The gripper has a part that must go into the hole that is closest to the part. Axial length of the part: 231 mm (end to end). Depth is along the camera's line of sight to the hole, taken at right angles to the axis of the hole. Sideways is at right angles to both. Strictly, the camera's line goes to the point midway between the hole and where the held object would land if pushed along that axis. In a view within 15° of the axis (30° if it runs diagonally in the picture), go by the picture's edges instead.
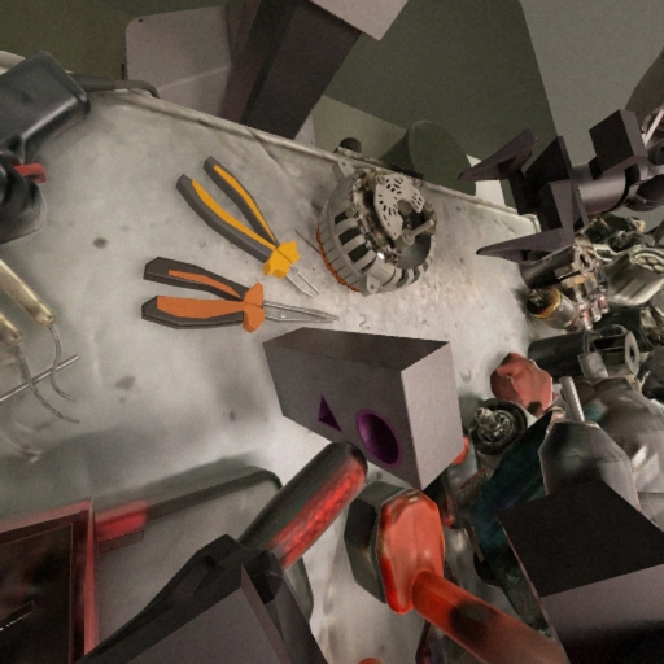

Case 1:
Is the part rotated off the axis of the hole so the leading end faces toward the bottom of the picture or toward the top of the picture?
up
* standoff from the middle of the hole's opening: 21.7 mm
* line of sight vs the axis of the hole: 58°
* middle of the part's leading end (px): (354, 455)
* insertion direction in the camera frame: [0.76, -0.32, 0.57]
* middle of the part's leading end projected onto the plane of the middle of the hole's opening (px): (380, 436)
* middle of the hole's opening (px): (378, 438)
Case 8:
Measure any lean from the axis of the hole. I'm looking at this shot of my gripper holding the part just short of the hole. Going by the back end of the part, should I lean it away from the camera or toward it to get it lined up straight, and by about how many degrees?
Away from the camera, 2°
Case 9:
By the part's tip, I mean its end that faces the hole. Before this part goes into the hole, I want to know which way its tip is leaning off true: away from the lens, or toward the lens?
Away from the lens
